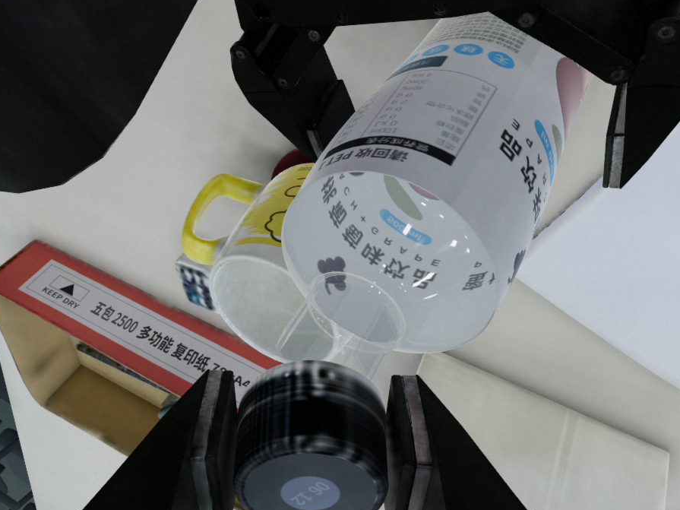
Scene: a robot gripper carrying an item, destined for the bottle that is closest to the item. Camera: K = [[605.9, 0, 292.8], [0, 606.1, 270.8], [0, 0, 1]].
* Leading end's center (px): [311, 410]
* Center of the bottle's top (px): [322, 366]
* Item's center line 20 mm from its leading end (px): [309, 492]
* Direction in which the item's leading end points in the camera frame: [0.04, -0.61, 0.80]
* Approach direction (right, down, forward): [0.47, -0.64, 0.61]
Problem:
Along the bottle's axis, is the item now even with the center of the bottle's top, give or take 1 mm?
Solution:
No
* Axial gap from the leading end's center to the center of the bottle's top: 14 mm
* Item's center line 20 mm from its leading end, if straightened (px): [265, 489]
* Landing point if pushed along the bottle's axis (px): [339, 362]
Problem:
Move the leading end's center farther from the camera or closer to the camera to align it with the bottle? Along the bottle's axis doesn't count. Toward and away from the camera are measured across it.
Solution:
Farther
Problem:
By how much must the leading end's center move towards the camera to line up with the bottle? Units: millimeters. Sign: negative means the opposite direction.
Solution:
-5
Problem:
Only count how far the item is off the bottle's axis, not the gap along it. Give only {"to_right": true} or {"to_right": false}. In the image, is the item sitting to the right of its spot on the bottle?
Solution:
{"to_right": true}
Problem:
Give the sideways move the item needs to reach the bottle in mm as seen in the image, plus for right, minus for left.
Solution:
-3 mm
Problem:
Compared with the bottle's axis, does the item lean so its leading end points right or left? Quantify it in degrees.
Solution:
Left, 22 deg
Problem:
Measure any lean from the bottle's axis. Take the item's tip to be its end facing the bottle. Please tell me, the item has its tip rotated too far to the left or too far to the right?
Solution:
Too far to the left.
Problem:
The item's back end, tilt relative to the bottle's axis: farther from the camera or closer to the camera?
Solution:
Closer
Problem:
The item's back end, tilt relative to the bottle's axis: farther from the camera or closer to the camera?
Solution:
Closer
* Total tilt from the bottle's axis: 28 deg
